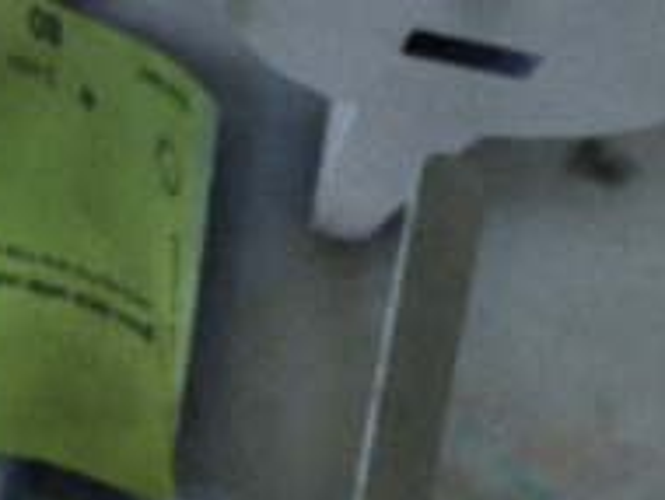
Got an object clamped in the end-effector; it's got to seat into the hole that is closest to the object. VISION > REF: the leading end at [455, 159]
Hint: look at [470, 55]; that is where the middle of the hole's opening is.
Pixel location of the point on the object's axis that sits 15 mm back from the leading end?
[420, 351]

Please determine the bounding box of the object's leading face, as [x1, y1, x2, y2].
[418, 145, 492, 172]

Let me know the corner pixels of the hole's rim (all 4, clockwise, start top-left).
[412, 28], [546, 57], [525, 80], [398, 52]

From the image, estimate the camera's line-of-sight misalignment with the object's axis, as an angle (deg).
64.8

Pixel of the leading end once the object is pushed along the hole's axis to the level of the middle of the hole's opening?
[470, 80]

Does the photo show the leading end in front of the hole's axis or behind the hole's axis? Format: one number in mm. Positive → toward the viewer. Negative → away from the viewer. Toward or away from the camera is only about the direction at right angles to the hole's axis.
-5.1

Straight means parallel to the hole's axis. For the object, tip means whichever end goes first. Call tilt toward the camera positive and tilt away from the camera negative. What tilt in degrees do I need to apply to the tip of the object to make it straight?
+10.4°

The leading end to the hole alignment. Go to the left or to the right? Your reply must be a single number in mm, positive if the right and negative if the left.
-0.4

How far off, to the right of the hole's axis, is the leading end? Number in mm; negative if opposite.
0.4
